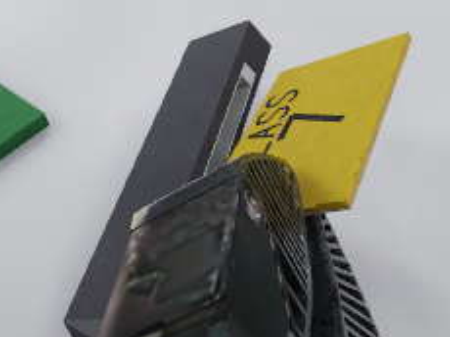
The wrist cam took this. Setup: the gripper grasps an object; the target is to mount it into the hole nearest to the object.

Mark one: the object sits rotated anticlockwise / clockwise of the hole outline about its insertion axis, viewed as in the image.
clockwise
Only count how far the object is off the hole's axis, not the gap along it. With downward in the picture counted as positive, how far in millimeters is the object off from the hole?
-6.3 mm
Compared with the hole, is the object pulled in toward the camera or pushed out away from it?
Pushed out
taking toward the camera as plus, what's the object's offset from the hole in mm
-3.5 mm
